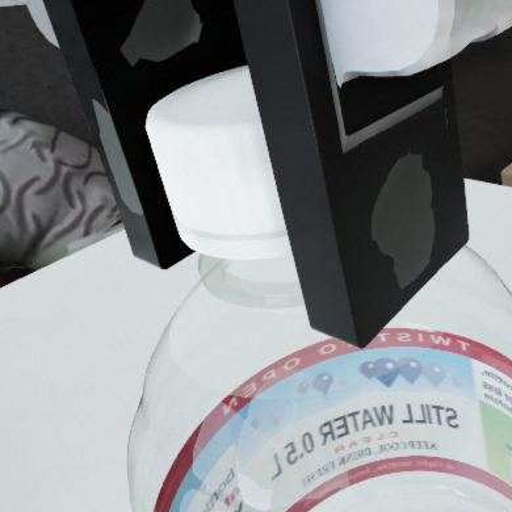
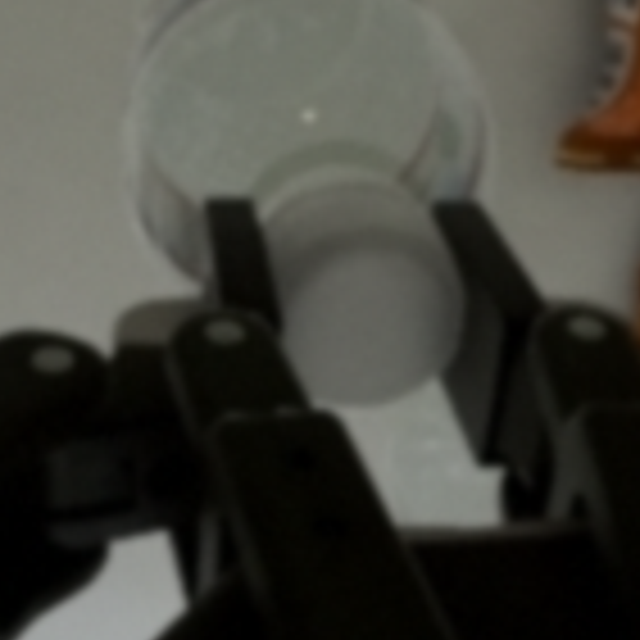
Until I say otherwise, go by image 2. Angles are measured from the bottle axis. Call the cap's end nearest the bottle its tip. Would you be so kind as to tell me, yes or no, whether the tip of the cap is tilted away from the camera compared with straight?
No

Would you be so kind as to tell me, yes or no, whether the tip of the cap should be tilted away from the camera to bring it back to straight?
Yes

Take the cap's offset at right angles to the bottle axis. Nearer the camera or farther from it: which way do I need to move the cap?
Nearer the camera.

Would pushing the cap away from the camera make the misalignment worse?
Yes
